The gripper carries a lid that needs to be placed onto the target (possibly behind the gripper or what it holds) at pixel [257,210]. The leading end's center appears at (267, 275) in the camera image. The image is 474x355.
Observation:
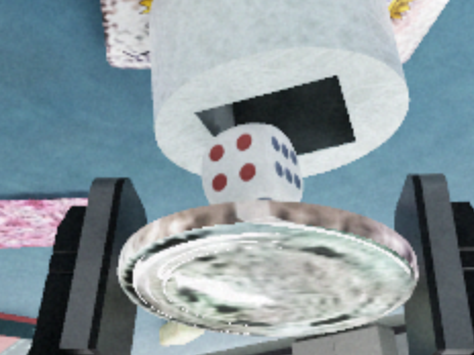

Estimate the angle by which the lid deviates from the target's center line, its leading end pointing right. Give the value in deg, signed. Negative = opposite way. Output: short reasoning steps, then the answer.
Leading end at (267, 275)
10 mm back along its center line: (266, 321)
If it were straight, that would be at (273, 323)
The difference has a component of 6.1 px left
At about 5.02 px/mm, that's 6.1 / 5.02 = 1.2 mm
Its rear end leans asin(1.2 / 10) = 7° that way, so its leading end points right
=> 7

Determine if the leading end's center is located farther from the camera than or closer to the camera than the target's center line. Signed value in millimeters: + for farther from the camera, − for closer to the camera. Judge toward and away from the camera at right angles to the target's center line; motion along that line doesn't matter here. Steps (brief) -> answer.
Leading end at (267, 275), target at (257, 210)
Gap along the axis ≈ 15.6 mm
Pushed straight on, it lands at (259, 206)
Its miss has a component of 4.4 px closer to the camera
Scale that way ≈ 1.7 px/mm
Offset = 4.4 / 1.7 = 2.6 mm
=> -2.6

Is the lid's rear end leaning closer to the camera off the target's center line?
yes
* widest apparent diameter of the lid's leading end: 297 px
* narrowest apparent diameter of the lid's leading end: 122 px
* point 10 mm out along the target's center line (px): (262, 253)
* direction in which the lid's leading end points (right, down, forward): [0.02, -0.88, 0.48]
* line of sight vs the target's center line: 68 deg
